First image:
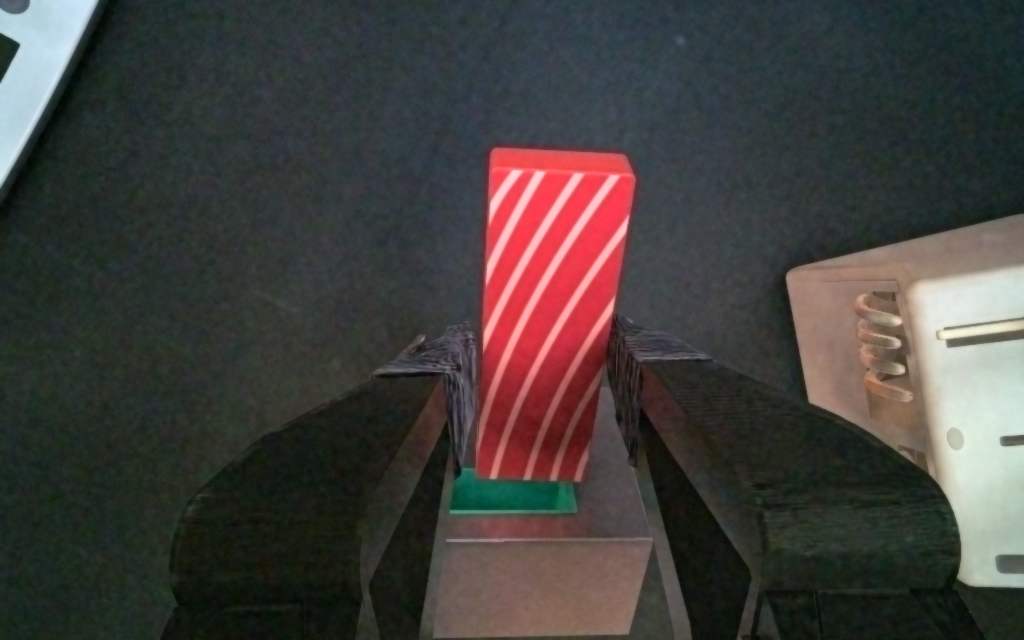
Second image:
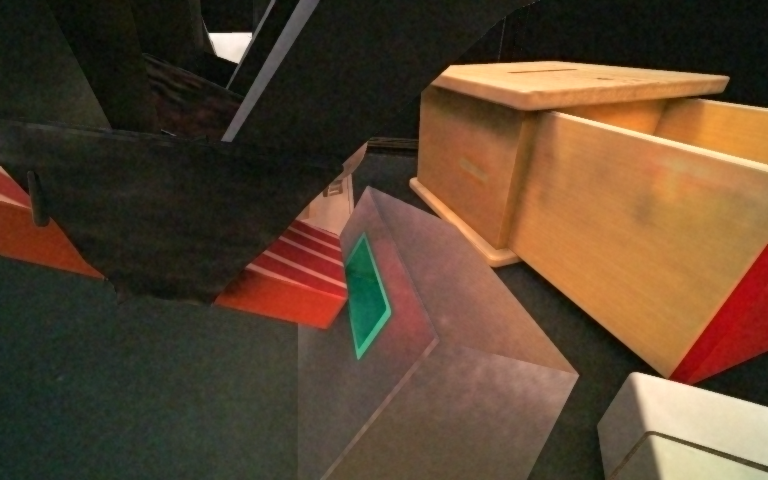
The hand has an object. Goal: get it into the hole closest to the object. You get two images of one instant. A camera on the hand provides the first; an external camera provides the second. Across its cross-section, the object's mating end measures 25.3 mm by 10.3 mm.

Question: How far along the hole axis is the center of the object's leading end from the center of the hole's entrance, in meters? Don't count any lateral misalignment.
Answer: 0.0050 m
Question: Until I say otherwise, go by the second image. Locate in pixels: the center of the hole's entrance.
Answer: (361, 287)
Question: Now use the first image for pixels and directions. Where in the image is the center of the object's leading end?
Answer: (529, 465)
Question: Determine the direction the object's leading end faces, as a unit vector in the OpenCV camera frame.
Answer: [-0.06, 0.83, 0.56]
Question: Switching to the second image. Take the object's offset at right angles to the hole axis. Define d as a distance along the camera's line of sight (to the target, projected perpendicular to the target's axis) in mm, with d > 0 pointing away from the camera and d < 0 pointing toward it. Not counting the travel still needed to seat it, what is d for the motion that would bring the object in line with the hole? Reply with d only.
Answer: -5.8
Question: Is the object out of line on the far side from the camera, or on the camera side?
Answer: On the far side from the camera, 5.8 mm.
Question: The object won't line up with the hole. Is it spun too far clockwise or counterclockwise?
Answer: It's spun 2° too far clockwise.
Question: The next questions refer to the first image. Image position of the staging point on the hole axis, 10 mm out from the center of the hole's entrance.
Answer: (510, 459)
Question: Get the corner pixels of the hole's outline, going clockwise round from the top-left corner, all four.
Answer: (449, 470), (561, 470), (568, 509), (449, 510)
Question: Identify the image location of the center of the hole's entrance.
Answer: (507, 489)
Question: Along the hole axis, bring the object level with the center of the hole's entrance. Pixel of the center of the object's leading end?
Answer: (527, 480)
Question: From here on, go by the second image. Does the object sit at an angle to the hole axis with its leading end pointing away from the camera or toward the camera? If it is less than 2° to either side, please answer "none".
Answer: none
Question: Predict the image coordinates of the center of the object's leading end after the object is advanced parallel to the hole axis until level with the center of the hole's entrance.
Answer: (352, 283)
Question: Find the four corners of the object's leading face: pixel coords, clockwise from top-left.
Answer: (339, 234), (350, 299), (329, 331), (323, 262)
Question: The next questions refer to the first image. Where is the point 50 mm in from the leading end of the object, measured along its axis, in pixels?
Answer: (548, 283)
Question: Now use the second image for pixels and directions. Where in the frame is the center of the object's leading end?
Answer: (335, 278)
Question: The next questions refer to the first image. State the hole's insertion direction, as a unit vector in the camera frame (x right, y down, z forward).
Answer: [-0.07, 0.83, 0.55]
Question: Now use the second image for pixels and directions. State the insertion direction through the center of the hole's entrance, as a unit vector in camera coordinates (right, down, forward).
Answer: [0.84, 0.32, 0.43]
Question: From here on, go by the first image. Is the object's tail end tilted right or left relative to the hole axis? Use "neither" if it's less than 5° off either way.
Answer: neither
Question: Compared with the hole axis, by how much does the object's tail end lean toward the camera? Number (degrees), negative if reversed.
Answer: 0
